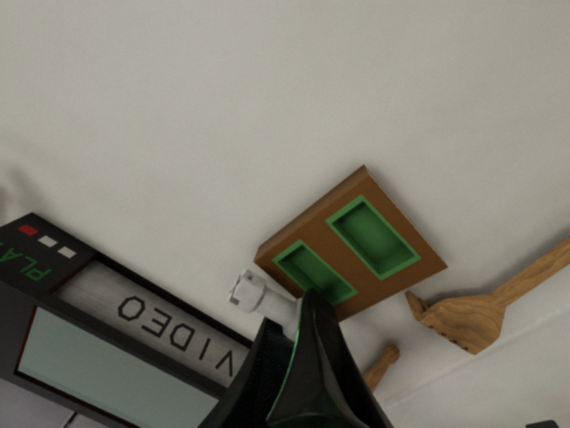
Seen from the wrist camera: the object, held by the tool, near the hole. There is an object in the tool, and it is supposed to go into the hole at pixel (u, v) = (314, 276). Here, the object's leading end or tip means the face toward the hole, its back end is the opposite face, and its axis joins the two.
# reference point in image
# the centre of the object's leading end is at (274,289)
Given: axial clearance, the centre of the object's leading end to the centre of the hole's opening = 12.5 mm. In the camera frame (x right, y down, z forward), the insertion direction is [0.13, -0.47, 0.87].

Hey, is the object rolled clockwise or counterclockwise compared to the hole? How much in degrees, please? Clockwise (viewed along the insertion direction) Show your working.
Across its leading end, its midline runs from (241,271) to (305,307)
Matched to the hole, that would run from (246,266) to (300,311)
So it's rolled about 13° counterclockwise
So: 13 degrees counterclockwise

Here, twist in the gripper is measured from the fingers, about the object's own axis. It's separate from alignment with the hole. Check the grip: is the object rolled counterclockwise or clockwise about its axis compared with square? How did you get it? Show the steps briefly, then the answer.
Across its leading end, its midline runs from (241,271) to (305,307)
Square in the fingers, that would run from (247,266) to (299,311)
So it's rolled about 15° counterclockwise
So: counterclockwise

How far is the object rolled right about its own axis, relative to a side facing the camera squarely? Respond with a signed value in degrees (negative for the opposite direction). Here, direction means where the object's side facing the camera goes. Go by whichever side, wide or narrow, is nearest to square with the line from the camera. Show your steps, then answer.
Across its leading end, its midline runs from (241,271) to (305,307)
Square to the camera, that would run from (237,281) to (311,297)
So it's rolled about 23° right
So: +23

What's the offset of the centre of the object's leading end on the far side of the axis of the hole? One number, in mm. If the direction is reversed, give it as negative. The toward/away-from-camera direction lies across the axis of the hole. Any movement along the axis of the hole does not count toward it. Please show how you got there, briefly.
Leading end at (274,289), hole at (314,276)
Gap along the axis ≈ 12.5 mm
Pushed straight in, it lands at (277,275)
Its miss has a component of 4.2 px to the far side
Scale that way ≈ 1.21 px/mm
Offset = 4.2 / 1.21 = 3.5 mm
So: +3.5

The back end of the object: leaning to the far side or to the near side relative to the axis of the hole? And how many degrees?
0 degrees

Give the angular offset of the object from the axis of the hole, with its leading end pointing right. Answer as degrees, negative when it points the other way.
-1

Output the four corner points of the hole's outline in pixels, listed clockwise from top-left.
(275,263), (303,243), (352,290), (324,306)

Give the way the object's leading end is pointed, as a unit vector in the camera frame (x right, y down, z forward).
[0.12, -0.48, 0.87]

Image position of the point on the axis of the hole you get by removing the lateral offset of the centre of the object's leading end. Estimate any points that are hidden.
(314,291)
